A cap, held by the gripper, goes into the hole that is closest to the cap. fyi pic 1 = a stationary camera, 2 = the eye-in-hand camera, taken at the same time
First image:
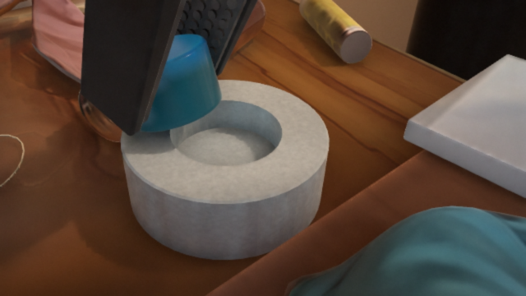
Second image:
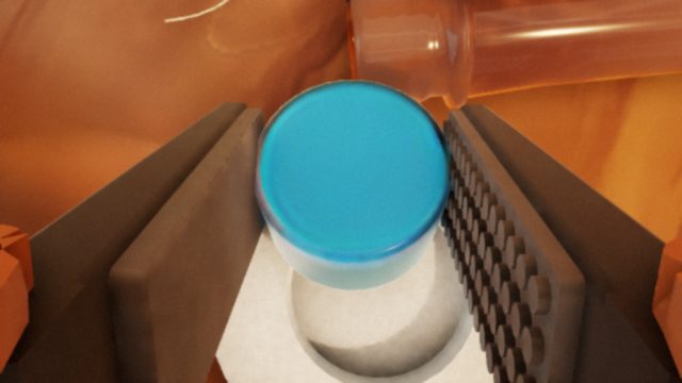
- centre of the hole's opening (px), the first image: (226,130)
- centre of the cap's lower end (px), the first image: (176,108)
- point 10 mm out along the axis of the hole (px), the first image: (226,105)
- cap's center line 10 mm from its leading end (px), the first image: (166,81)
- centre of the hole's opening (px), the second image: (381,293)
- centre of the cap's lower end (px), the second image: (352,208)
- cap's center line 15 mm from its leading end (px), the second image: (352,176)
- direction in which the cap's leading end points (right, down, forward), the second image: [0.02, 0.38, 0.92]
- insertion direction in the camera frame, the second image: [0.00, 0.09, 1.00]
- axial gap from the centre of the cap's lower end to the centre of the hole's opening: 5.6 mm
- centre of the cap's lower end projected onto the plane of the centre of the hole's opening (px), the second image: (352,209)
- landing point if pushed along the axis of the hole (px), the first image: (177,122)
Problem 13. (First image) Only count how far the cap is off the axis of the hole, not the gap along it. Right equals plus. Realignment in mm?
16.5 mm
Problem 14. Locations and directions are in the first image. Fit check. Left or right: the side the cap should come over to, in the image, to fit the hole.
Right
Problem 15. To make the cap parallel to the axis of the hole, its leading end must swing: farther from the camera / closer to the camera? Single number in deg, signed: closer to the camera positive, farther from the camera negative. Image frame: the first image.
-10
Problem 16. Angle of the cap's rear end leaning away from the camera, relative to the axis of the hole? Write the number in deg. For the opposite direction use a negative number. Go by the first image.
10
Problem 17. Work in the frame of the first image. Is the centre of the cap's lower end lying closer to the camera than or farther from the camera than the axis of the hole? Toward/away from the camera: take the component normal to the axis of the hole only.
farther
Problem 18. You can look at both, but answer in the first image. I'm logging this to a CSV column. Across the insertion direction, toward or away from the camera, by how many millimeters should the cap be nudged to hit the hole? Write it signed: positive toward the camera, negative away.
5.7
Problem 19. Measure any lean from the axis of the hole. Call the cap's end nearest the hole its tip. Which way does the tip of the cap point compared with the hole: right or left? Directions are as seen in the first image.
Right
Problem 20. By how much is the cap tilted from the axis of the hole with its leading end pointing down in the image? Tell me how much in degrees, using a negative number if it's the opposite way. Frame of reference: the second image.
17
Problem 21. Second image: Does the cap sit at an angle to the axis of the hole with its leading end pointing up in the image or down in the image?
down
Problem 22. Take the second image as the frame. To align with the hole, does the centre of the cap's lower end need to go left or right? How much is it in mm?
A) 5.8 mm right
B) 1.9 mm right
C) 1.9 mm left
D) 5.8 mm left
A
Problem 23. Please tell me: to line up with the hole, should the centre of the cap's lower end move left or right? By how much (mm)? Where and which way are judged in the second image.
5.8 mm right
